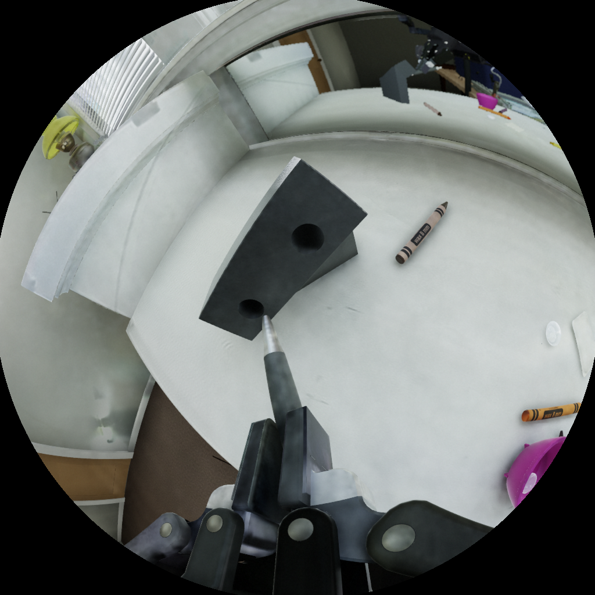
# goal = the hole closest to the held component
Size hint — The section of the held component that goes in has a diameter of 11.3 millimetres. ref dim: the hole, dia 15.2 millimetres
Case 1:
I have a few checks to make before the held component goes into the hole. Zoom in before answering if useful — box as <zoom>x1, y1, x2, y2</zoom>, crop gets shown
<zoom>180, 260, 320, 400</zoom>
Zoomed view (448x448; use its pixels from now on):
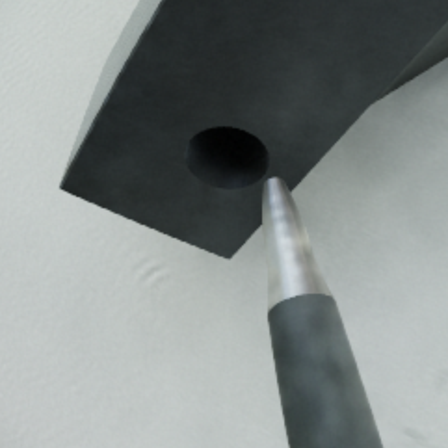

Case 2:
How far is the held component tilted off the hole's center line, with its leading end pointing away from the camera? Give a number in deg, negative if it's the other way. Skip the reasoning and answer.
-5

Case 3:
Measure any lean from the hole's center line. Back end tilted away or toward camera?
away

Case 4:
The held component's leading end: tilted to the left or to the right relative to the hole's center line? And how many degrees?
11° left

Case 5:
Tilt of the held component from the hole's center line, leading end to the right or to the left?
left

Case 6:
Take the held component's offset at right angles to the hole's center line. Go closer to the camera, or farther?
Farther.

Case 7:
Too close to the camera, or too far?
Too close.

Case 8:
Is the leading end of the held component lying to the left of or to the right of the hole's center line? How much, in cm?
0.83 cm right

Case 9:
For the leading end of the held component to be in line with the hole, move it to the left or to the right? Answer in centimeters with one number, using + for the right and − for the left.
-0.83

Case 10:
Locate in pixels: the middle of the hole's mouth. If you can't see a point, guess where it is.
[226, 159]

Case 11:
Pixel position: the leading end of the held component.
[273, 183]

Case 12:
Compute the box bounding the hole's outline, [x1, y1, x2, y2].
[184, 126, 269, 188]

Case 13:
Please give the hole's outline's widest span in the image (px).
85

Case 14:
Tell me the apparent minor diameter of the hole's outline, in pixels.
62

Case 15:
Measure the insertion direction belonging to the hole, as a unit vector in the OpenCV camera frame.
[-0.08, -0.64, 0.76]

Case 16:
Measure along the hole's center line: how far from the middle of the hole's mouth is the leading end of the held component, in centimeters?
0.98 cm

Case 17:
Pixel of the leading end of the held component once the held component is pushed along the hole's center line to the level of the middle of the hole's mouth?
[275, 142]

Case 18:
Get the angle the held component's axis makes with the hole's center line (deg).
13
